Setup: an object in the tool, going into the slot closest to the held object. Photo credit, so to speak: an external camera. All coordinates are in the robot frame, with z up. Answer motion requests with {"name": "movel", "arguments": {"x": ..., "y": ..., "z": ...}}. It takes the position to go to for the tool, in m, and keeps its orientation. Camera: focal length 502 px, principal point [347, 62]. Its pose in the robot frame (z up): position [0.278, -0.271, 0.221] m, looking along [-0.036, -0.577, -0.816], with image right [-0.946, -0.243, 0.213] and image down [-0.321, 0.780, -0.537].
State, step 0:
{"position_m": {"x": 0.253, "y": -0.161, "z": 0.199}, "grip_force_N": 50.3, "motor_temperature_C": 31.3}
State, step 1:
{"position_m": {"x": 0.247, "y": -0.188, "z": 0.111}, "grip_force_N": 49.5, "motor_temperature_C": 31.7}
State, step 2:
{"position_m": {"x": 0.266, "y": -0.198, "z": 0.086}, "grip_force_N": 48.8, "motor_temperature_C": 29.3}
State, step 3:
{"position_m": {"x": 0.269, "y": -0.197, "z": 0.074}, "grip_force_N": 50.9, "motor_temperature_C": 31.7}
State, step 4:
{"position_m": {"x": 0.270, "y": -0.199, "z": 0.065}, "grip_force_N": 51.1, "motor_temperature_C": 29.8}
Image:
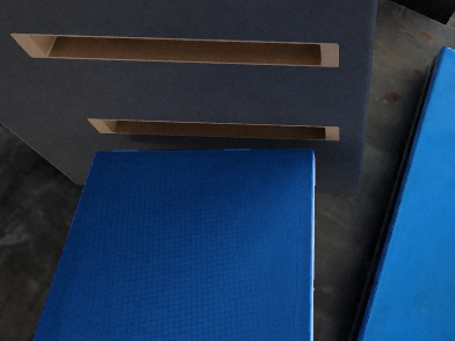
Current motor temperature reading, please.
29.8 C

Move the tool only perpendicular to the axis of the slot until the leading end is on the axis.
{"name": "movel", "arguments": {"x": 0.269, "y": -0.199, "z": 0.068}}

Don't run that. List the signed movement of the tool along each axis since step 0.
{"x": 0.017, "y": -0.038, "z": -0.134}
